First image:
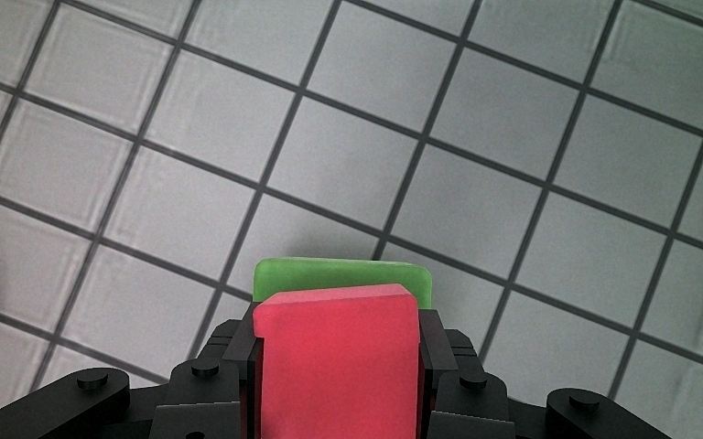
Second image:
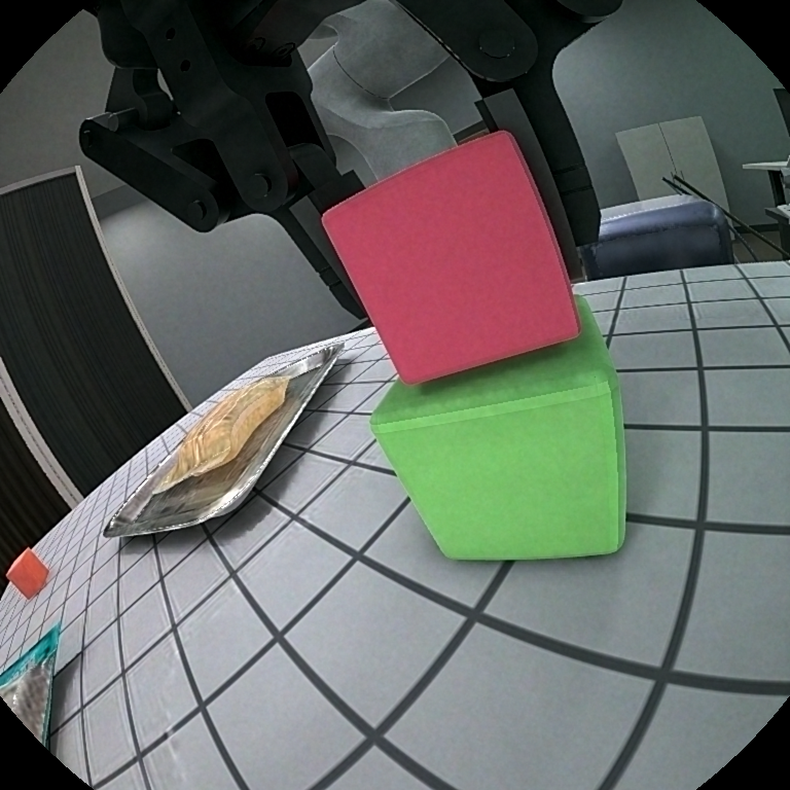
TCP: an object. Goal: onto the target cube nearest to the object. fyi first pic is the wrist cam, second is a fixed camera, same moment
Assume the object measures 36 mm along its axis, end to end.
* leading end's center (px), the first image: [343, 354]
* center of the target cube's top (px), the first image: [339, 351]
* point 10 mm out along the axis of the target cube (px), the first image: [338, 357]
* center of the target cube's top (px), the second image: [491, 342]
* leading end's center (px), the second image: [491, 330]
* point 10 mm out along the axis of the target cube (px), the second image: [476, 302]
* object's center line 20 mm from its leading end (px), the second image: [457, 246]
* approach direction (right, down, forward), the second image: [0.42, 0.83, 0.37]
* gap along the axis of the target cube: 3 mm
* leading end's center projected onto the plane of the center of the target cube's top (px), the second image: [495, 341]
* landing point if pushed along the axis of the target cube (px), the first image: [343, 352]
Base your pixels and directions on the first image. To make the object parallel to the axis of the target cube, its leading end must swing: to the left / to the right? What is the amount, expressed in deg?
0.2° left
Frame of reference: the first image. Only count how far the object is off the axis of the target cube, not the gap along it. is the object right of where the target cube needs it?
yes
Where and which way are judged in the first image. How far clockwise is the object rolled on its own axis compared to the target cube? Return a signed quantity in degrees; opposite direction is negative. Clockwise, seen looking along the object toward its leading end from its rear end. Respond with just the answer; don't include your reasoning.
-7.0
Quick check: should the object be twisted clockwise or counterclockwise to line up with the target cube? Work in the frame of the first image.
clockwise
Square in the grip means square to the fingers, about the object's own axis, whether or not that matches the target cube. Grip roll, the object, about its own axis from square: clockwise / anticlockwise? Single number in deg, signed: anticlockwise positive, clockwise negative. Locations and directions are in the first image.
6.7
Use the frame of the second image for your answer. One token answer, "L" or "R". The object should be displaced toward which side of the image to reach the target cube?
L
